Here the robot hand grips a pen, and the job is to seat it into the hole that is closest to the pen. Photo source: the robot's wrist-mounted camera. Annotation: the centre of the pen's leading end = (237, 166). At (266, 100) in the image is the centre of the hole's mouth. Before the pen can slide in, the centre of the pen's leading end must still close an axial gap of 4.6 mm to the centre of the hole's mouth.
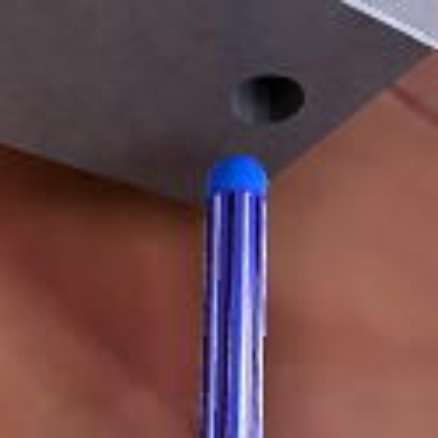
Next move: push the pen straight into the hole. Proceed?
Not yet. Swing the pen's tail end 5° to the near side, pivoting on its leading end. Shift the pen 3.3 mm right and 4.8 mm to the near side. Then slide it straight in.
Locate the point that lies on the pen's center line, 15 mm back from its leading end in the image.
(233, 294)
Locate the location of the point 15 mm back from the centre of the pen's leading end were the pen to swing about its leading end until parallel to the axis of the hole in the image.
(236, 290)
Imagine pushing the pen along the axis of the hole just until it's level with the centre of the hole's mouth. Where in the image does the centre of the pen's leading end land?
(237, 129)
